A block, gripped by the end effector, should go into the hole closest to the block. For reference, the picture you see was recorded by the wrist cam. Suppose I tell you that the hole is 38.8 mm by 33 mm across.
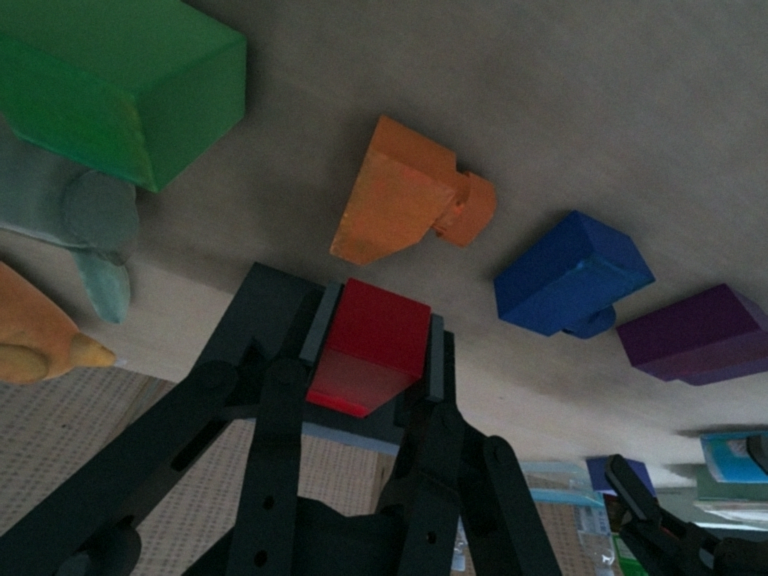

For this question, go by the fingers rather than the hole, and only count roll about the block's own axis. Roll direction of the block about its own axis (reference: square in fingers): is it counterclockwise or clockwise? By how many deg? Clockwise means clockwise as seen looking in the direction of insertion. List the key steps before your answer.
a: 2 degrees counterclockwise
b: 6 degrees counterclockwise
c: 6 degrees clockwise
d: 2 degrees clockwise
Across its leading end, its midline runs from [313, 376] to [368, 393]
Square in the fingers, that would run from [313, 376] to [369, 392]
So it's rolled about 2° clockwise
Answer: d
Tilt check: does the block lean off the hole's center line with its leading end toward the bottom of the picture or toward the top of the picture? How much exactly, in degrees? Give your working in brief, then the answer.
Leading end at [341, 384]
50 mm back along its center line: [358, 360]
If it were straight, that would be at [368, 356]
The difference has a component of 4.3 px toward the bottom of the picture
At about 1.89 px/mm, that's 4.3 / 1.89 = 2.3 mm
Its rear end leans asin(2.3 / 50) = 3° that way, so its leading end points toward the top of the picture
Answer: up, 3 degrees
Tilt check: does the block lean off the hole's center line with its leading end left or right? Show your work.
Leading end at [341, 384]
50 mm back along its center line: [358, 360]
If it were straight, that would be at [368, 356]
The difference has a component of 9.5 px left
At about 1.89 px/mm, that's 9.5 / 1.89 = 5.0 mm
Its rear end leans asin(5.0 / 50) = 6° that way, so its leading end points right
Answer: right
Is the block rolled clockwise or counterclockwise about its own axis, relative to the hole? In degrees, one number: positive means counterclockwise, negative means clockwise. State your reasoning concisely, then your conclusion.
Across its leading end, its midline runs from [313, 376] to [368, 393]
Matched to the hole, that would run from [313, 377] to [369, 391]
So it's rolled about 3° clockwise
Answer: -3
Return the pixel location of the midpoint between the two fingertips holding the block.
[378, 319]
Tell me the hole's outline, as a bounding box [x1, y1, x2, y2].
[307, 352, 375, 418]
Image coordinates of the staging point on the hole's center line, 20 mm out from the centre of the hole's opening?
[353, 375]
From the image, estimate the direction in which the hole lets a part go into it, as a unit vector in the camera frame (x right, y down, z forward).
[-0.39, 0.54, 0.75]
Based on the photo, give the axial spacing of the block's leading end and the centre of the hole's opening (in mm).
2.5 mm
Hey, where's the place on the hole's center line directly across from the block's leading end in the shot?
[345, 383]
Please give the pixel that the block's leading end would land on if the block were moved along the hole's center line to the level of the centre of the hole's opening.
[340, 385]
